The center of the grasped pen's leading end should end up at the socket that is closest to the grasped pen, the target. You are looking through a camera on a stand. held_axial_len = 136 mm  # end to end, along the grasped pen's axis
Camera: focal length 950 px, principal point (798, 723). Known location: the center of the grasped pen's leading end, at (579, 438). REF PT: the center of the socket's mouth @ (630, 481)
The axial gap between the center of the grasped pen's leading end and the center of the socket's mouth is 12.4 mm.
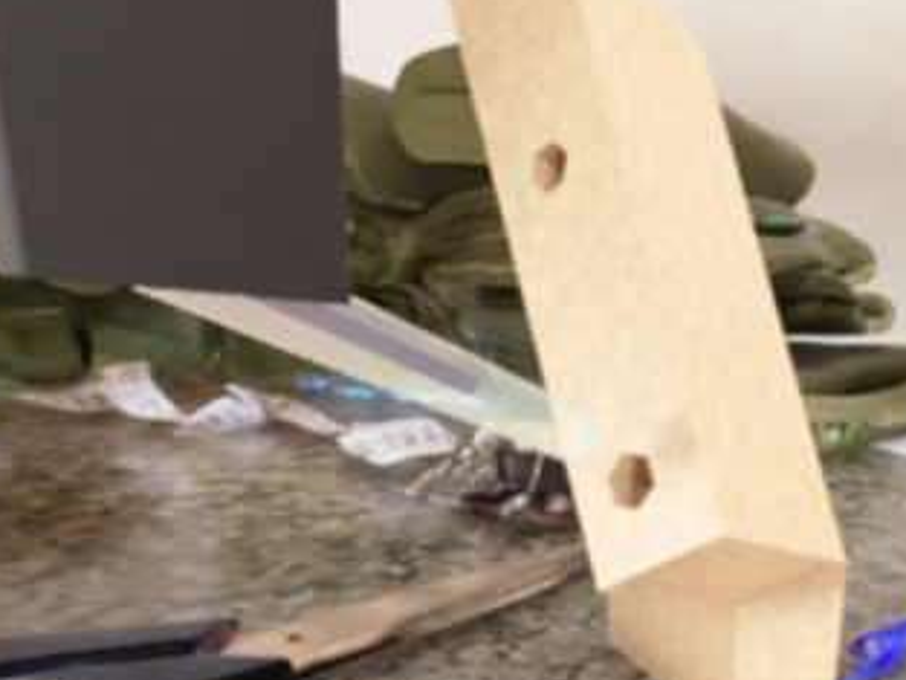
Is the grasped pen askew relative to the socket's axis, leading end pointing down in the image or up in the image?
Down

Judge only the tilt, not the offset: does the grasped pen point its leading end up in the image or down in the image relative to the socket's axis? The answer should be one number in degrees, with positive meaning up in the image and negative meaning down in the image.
-5

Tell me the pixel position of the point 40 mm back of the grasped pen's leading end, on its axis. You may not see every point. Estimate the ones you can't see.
(323, 325)

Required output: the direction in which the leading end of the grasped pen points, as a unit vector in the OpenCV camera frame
[0.45, 0.03, 0.89]

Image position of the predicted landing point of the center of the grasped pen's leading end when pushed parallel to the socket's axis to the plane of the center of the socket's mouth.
(634, 455)
